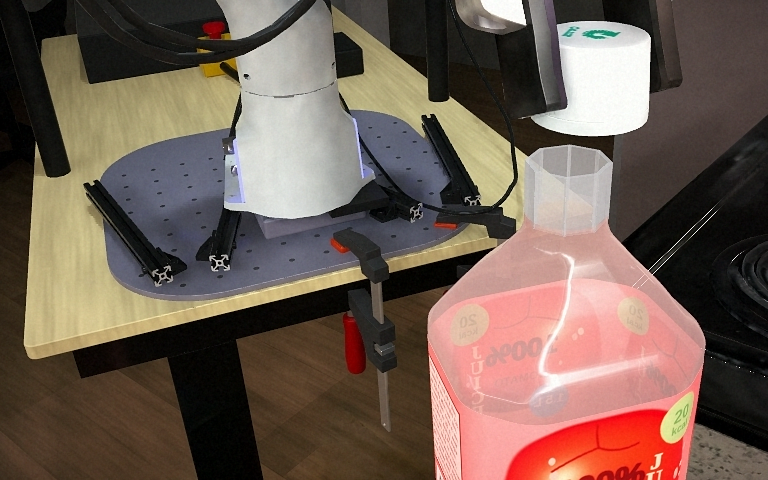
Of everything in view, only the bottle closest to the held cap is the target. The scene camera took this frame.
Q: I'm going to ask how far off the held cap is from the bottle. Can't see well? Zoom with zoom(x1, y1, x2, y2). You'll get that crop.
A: zoom(440, 0, 730, 290)
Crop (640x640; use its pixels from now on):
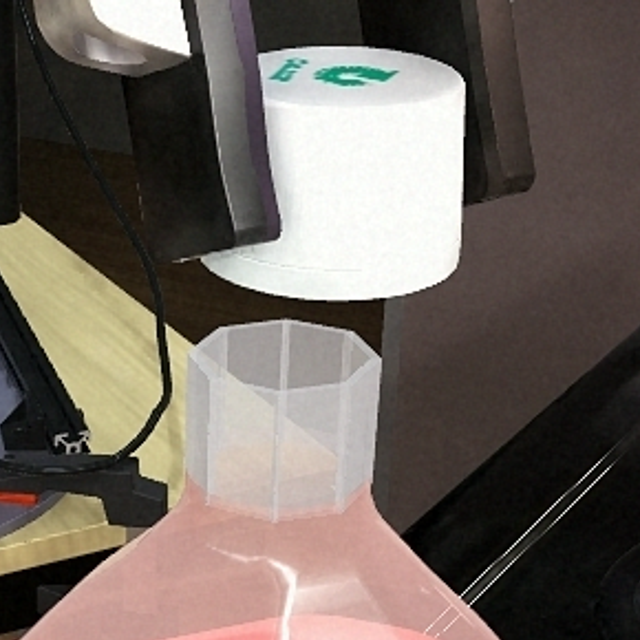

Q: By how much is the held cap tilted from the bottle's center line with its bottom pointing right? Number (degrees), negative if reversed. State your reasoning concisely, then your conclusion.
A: Bottom at (326, 254)
20 mm back along its center line: (338, 101)
If it were straight, that would be at (335, 101)
The difference has a component of 3.6 px right
At about 8.32 px/mm, that's 3.6 / 8.32 = 0.4 mm
Its tail end leans asin(0.4 / 20) = 1° that way, so its bottom points left
So: -1

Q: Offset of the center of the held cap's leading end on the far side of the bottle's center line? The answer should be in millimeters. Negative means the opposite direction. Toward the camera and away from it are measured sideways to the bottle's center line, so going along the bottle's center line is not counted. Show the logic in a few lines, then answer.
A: Bottom at (326, 254), bottle at (282, 355)
Gap along the axis ≈ 22.5 mm
Pushed straight on, it lands at (316, 411)
Its miss has a component of 55.1 px closer to the camera
Scale that way ≈ 2.95 px/mm
Offset = 55.1 / 2.95 = 18.7 mm
So: -18.7

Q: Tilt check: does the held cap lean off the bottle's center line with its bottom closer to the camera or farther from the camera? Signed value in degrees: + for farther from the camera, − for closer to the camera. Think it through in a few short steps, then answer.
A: If it were straight, the held cap would be seen about 70° from end-on
It's seen about 70° from end-on
Its tail end leans 70 - 70 = 0°
So: 0
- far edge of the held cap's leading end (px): (327, 212)
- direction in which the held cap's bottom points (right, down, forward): [0.04, 0.87, 0.49]
